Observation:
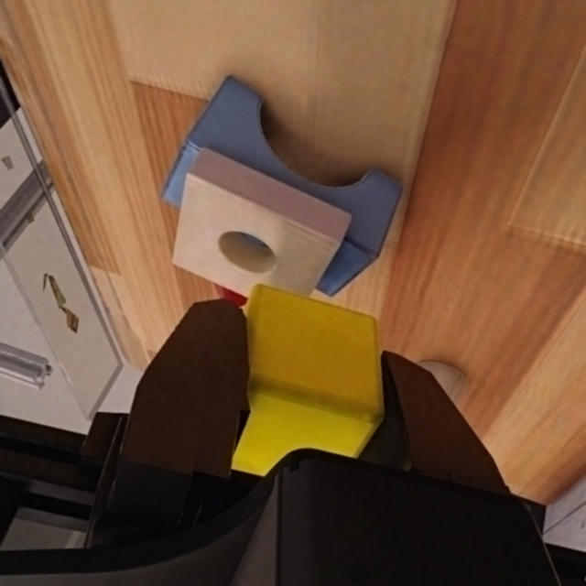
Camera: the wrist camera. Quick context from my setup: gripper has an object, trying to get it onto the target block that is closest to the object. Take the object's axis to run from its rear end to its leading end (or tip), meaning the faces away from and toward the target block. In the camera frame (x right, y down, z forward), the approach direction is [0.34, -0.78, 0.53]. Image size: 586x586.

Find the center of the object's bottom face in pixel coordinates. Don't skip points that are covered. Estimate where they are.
(275,385)
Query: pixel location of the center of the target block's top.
(247,254)
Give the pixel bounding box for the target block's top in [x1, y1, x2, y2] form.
[170, 171, 341, 322]
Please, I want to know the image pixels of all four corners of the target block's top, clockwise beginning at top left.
(184,171), (341,243), (297,322), (170,263)
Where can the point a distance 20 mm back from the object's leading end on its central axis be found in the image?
(269,453)
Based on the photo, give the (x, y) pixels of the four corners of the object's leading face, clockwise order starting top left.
(254,277), (379,314), (291,467), (191,443)
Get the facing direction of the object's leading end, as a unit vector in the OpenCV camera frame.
[0.05, -0.63, 0.77]
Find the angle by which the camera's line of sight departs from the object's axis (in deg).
48°
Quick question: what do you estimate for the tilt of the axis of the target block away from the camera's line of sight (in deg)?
57°
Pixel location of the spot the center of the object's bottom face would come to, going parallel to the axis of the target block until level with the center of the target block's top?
(320,277)
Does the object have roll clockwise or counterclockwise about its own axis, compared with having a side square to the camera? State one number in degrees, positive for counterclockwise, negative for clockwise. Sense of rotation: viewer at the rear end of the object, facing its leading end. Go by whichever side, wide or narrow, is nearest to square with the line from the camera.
-14
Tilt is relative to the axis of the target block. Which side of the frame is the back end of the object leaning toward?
Right
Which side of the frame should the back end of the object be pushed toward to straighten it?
Left
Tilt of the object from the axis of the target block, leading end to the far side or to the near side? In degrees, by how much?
Far side, 20°
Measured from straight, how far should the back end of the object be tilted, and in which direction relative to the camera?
20°, away from the camera
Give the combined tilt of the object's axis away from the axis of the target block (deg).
23°
